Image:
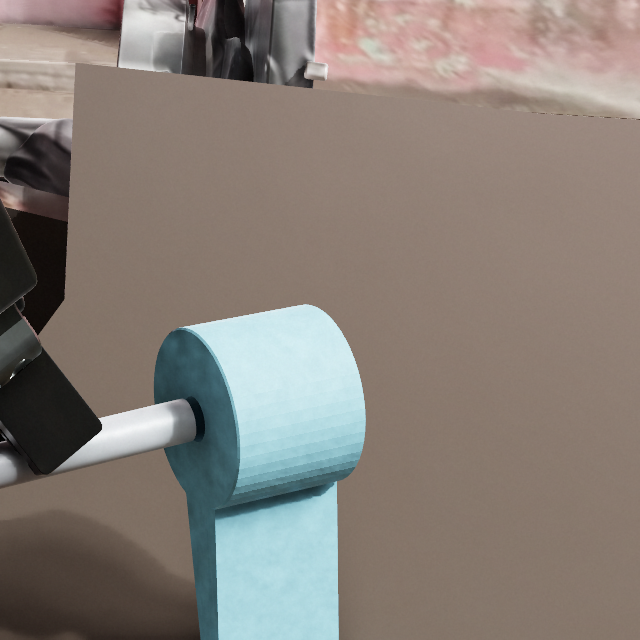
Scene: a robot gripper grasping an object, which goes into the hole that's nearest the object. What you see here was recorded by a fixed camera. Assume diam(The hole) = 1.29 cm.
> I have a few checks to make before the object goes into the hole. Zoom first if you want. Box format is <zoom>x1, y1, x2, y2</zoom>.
<zoom>40, 310, 230, 500</zoom>
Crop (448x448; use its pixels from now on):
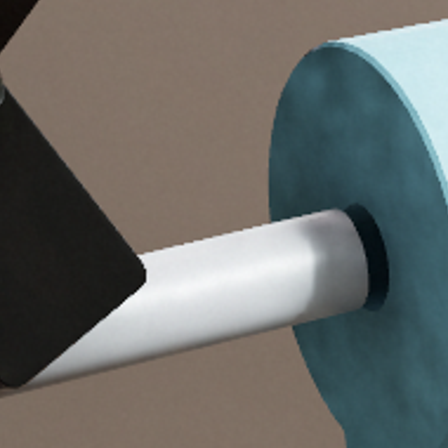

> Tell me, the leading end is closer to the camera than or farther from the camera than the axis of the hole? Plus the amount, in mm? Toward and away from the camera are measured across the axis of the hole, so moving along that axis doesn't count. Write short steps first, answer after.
Leading end at x=348, y=258, hole at x=363, y=257
Gap along the axis ≈ 2.1 mm
Pushed straight in, it lands at x=364, y=254
Its miss has a component of 1.4 px closer to the camera
Scale that way ≈ 3.59 px/mm
Offset = 1.4 / 3.59 = 0.4 mm
=> 0.4 mm closer

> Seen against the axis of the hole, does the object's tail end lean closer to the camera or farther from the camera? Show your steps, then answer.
Leading end at x=348, y=258
20 mm back along its center line: x=191, y=296
If it were straight, that would be at x=194, y=290
The difference has a component of 4.6 px farther from the camera
At about 3.4 px/mm, that's 4.6 / 3.4 = 1.4 mm
Its tail end leans asin(1.4 / 20) = 4° that way, so its leading end points closer to the camera
=> farther

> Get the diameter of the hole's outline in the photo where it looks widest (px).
110

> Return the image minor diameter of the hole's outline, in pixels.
46

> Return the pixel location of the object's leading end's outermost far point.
x=330, y=261

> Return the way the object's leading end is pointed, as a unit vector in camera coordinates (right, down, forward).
[0.89, -0.20, 0.42]

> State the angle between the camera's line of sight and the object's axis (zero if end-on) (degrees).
69
